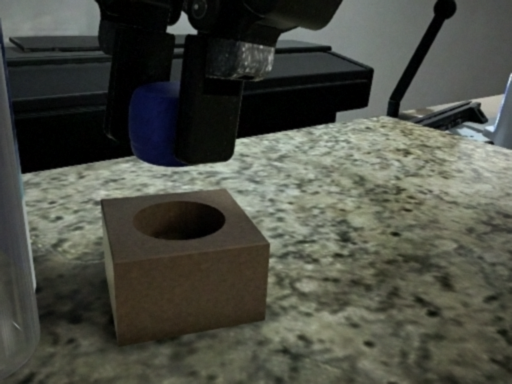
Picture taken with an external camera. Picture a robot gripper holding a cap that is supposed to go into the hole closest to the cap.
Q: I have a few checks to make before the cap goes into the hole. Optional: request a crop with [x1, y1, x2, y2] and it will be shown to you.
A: [20, 20, 270, 270]
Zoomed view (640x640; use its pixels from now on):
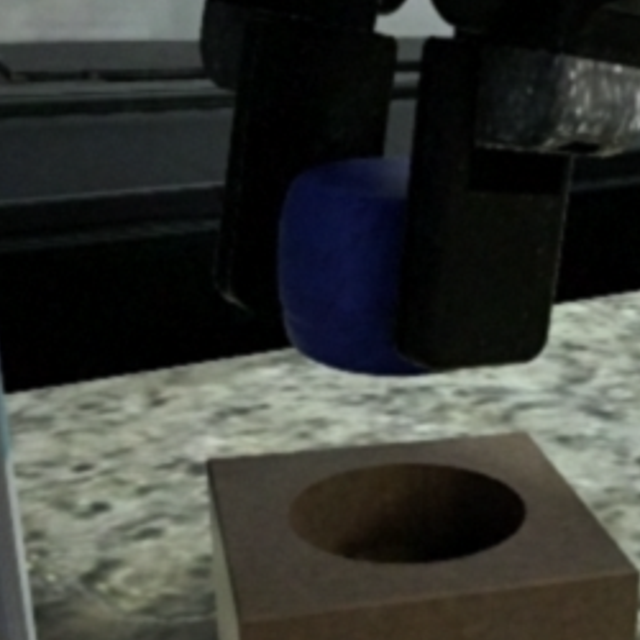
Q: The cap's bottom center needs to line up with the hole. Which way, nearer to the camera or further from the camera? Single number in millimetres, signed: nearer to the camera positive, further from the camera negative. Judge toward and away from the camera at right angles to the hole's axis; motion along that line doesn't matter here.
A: +7.4
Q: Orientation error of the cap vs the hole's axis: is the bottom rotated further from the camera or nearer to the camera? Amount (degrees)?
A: 1.0° further
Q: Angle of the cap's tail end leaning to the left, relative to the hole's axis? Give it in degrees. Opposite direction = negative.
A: +0.4
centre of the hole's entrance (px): x=408, y=509
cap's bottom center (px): x=401, y=342
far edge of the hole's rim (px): x=408, y=463
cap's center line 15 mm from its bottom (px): x=399, y=234
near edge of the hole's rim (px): x=409, y=563
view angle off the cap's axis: 71.2°
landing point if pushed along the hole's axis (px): x=402, y=487
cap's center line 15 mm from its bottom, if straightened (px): x=400, y=233
